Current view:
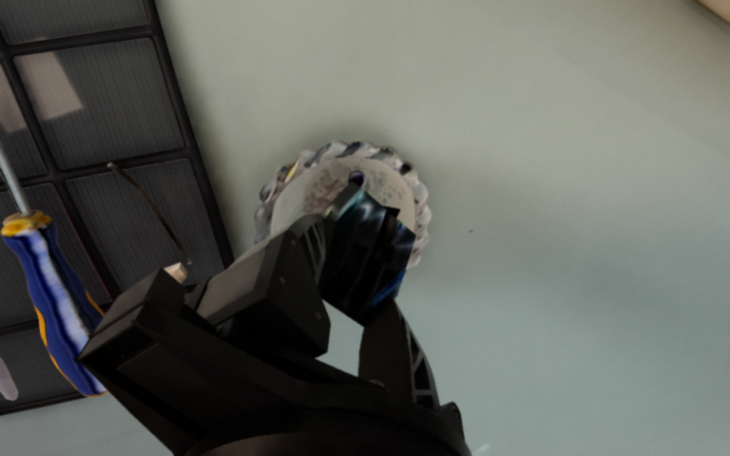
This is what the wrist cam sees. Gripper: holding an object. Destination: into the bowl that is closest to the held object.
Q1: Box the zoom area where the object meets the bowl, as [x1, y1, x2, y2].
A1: [210, 70, 510, 370]
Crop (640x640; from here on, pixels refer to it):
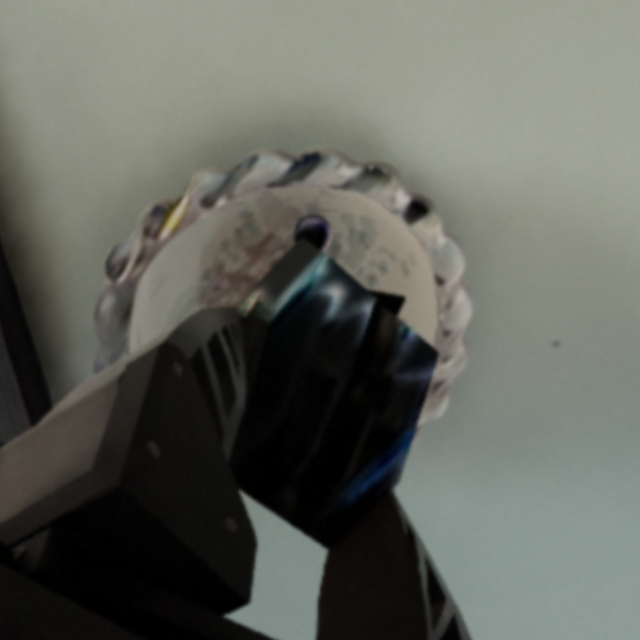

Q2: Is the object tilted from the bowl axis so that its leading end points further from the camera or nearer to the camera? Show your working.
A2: Leading end at (304, 382)
10 mm back along its center line: (319, 396)
If it were straight, that would be at (310, 405)
The difference has a component of 5.0 px nearer to the camera
At about 4.16 px/mm, that's 5.0 / 4.16 = 1.2 mm
Its tail end leans asin(1.2 / 10) = 7° that way, so its leading end points further from the camera
Answer: further

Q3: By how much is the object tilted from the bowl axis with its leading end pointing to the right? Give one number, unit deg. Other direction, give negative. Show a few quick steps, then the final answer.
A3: Leading end at (304, 382)
10 mm back along its center line: (319, 396)
If it were straight, that would be at (310, 405)
The difference has a component of 11.0 px to the right
At about 4.83 px/mm, that's 11.0 / 4.83 = 2.3 mm
Its tail end leans asin(2.3 / 10) = 13° that way, so its leading end points to the left
Answer: -13

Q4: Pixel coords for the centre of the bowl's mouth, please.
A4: (287, 340)

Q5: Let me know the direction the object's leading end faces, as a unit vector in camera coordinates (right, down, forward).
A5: [-0.34, -0.26, 0.90]

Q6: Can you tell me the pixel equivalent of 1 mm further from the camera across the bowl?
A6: 3.8

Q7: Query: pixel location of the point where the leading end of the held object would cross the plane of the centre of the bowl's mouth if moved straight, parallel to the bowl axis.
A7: (292, 339)
